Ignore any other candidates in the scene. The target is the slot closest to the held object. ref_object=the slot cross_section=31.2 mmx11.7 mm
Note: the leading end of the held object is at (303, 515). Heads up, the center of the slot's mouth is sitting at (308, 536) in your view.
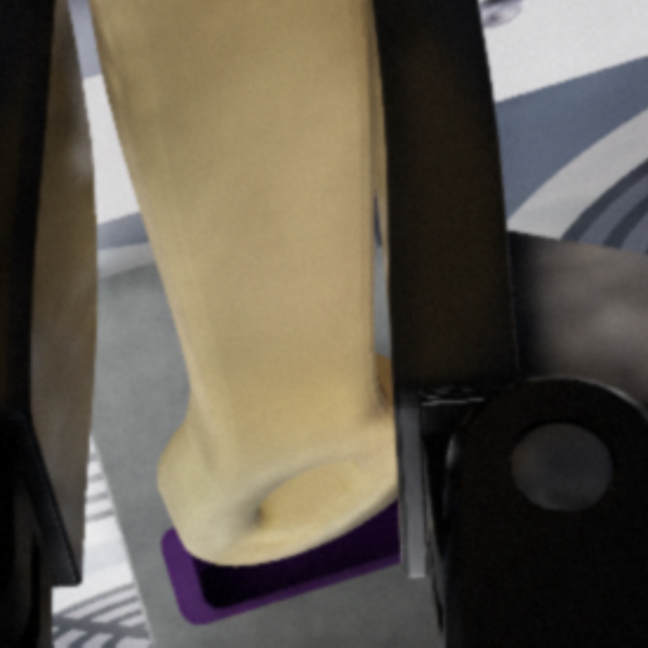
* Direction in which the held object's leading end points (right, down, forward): [0.15, 0.55, 0.82]

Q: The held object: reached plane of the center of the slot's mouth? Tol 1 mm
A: No
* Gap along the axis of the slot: 32.7 mm
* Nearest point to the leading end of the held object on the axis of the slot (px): (297, 446)
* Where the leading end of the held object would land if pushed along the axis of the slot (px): (313, 598)

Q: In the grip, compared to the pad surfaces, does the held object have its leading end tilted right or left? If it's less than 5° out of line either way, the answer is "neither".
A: neither

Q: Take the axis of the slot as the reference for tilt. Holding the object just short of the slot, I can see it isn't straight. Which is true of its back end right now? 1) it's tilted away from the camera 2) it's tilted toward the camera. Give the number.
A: 1

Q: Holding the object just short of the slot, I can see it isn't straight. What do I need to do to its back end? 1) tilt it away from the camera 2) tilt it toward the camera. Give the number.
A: 2

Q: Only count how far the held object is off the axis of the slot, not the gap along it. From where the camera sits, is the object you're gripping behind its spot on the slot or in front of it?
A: In front

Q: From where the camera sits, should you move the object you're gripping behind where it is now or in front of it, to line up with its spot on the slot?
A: Behind

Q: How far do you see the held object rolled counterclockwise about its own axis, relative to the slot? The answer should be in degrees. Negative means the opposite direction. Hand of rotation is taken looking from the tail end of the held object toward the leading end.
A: 6

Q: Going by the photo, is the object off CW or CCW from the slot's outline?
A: It's off 6° CCW.

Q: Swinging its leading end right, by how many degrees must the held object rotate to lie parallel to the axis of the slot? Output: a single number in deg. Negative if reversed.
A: -1

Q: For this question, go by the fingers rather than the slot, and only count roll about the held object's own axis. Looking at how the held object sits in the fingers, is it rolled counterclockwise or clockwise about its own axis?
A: Counterclockwise
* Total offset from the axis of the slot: 8.4 mm
